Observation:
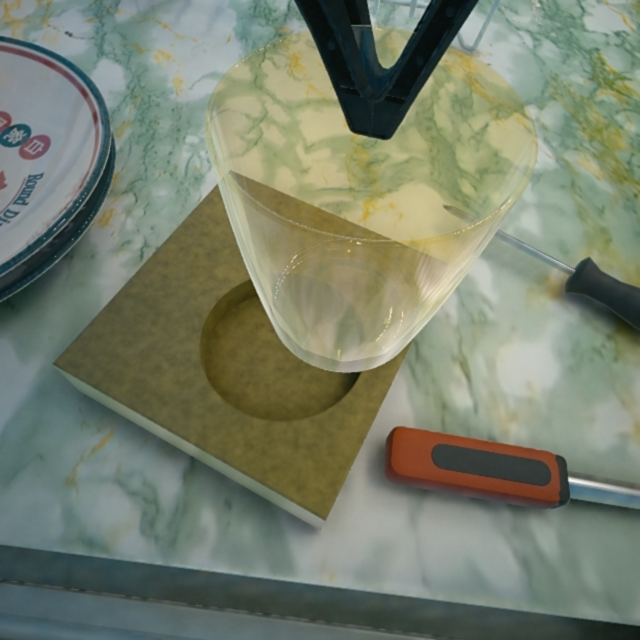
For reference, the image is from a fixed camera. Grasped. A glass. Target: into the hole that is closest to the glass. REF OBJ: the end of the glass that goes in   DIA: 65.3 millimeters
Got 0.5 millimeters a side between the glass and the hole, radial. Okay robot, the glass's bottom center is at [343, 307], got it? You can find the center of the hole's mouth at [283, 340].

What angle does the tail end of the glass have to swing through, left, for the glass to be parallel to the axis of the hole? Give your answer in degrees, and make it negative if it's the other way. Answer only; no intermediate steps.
-1
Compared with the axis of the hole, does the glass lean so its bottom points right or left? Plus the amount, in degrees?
right, 1°
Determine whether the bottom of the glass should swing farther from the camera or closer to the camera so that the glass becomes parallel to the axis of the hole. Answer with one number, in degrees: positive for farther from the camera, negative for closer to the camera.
0
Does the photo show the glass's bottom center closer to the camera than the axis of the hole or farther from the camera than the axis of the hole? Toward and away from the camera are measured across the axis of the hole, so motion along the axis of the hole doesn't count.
farther
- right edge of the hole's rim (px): [366, 347]
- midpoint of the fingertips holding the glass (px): [374, 119]
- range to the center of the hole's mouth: 18.9 cm
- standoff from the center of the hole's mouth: 0.7 mm
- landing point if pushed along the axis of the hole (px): [343, 308]
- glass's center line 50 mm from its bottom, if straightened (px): [357, 226]
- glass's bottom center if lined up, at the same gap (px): [283, 339]
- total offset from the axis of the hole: 29.0 mm
